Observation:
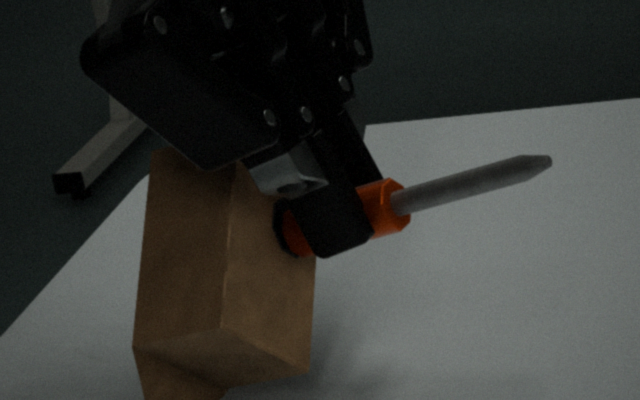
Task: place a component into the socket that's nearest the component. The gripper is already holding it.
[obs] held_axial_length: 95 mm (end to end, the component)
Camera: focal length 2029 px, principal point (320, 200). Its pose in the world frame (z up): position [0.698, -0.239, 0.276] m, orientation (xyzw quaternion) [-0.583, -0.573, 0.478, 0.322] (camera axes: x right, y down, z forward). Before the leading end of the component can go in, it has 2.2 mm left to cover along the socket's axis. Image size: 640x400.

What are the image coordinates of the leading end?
(296, 232)

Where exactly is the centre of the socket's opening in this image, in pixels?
(290, 226)

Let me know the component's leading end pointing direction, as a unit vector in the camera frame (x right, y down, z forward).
[-0.79, 0.23, 0.57]

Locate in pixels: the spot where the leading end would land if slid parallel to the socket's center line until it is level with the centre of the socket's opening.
(290, 233)

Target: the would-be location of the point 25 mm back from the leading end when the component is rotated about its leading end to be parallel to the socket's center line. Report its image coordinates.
(360, 217)

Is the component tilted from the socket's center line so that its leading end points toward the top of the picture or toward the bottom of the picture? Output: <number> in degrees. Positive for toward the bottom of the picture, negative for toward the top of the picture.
2

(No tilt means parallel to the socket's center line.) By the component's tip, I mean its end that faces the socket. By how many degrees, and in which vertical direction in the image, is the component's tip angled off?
2° down

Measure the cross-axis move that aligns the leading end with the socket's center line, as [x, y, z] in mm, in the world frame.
[-1.7, 0.2, 1.8]

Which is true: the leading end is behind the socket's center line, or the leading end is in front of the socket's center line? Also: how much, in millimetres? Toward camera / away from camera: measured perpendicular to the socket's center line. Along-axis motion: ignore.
1.1 mm in front

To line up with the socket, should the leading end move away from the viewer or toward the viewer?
away

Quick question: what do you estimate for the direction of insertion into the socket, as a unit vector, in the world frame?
[-0.35, -0.91, -0.22]

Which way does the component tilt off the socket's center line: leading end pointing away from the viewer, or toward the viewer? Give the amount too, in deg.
1° away

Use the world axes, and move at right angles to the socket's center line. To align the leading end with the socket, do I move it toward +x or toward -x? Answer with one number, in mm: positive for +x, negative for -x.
-1.7

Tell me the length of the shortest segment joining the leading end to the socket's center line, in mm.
2.5
